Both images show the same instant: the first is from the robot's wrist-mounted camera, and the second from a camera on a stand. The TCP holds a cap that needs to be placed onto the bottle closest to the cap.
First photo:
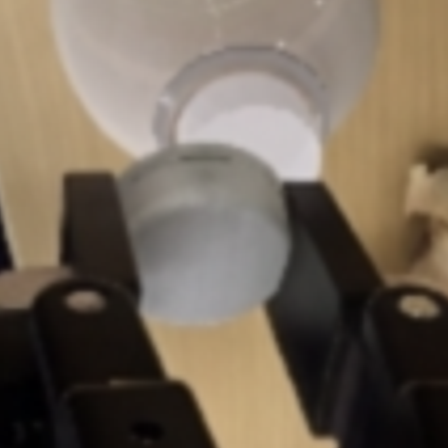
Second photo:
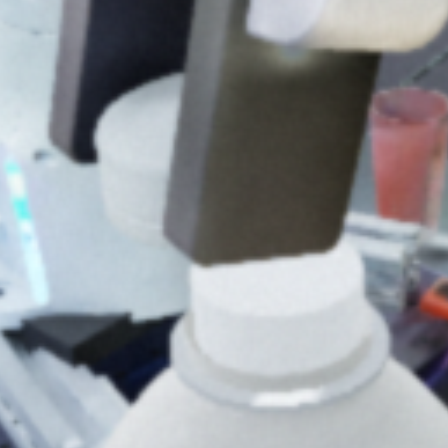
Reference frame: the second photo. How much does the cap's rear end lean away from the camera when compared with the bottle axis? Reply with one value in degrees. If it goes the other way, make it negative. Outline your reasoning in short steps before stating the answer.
If it were straight, the cap would be seen about 63° from end-on
It's seen about 59° from end-on
Its rear end leans 63 - 59 = 4° towards the camera, so its leading end points away from the camera
So: -4
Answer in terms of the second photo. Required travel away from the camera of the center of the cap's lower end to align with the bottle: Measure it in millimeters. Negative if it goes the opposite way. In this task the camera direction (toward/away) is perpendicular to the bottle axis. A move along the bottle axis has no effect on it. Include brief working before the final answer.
The second photo: leading end at x=212, y=190, bottle at x=275, y=268
The first photo: leading end at x=193, y=212, bottle at x=251, y=166
Let g be the gap along the axis, d the offset away from the second photo's camera, and s the offset to the right in the second photo
s ≈ -7.5 mm
In the second photo it looks 10.3 mm out along the axis: 0.86 g + 0.51 d + 0.02 s = 10.3
In the first photo it looks 5.0 mm out along the axis: 0.61 g - 0.61 d - 0.51 s = 5.0
Solving: g = 8.3 mm, d = 6.4 mm
So: -6.4
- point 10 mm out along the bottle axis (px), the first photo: x=260, y=206
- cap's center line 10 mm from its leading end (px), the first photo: x=200, y=260
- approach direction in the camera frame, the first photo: [0.02, -0.58, 0.81]
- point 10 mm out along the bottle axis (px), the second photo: x=272, y=198
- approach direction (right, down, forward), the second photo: [0.06, 0.87, 0.49]
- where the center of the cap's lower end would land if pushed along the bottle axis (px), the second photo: x=216, y=246
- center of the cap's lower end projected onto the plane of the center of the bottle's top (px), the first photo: x=189, y=178
